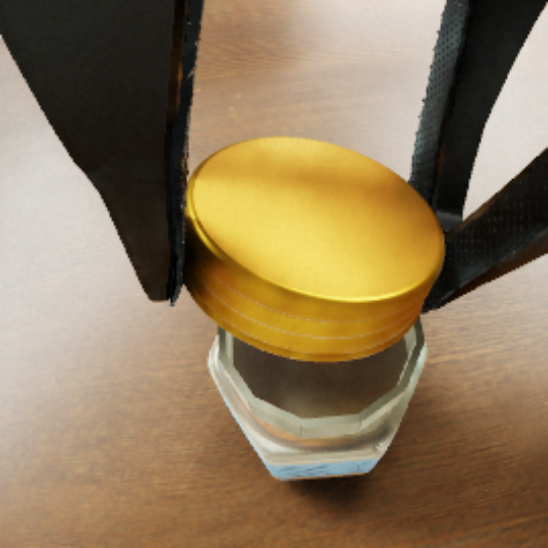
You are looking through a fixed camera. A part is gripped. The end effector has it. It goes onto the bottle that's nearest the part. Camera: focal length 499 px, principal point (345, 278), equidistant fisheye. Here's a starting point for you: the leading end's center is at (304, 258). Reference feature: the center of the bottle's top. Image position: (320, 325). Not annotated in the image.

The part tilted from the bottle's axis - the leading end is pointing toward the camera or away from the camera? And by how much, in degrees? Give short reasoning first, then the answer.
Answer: If it were straight, the part would be seen about 33° from end-on
It's seen about 49° from end-on
Its tail end leans 49 - 33 = 16° away from the camera, so its leading end points toward the camera
Answer: Toward, 16°

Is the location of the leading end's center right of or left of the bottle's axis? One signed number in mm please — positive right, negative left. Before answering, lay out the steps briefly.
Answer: Leading end at (304, 258), bottle at (320, 325)
Gap along the axis ≈ 7.3 mm
Pushed straight on, it lands at (304, 281)
Its miss has a component of 16.7 px left
Scale that way ≈ 5.87 px/mm
Offset = 16.7 / 5.87 = 2.8 mm
Answer: -2.8

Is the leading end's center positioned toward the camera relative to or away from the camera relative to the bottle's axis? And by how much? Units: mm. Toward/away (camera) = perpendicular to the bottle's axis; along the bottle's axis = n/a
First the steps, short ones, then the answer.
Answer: Leading end at (304, 258), bottle at (320, 325)
Gap along the axis ≈ 7.3 mm
Pushed straight on, it lands at (304, 281)
Its miss has a component of 43.3 px away from the camera
Scale that way ≈ 5.2 px/mm
Offset = 43.3 / 5.2 = 8.3 mm
Answer: Away, 8.3 mm

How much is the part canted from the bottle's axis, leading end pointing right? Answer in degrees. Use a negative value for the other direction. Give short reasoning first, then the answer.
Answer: Leading end at (304, 258)
10 mm back along its center line: (318, 210)
If it were straight, that would be at (304, 221)
The difference has a component of 14.3 px right
At about 6.79 px/mm, that's 14.3 / 6.79 = 2.1 mm
Its tail end leans asin(2.1 / 10) = 12° that way, so its leading end points left
Answer: -12
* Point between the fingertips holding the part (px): (295, 273)
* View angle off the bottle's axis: 25°
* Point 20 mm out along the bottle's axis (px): (323, 260)
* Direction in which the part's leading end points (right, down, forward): [-0.27, 0.69, 0.67]
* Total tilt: 19°
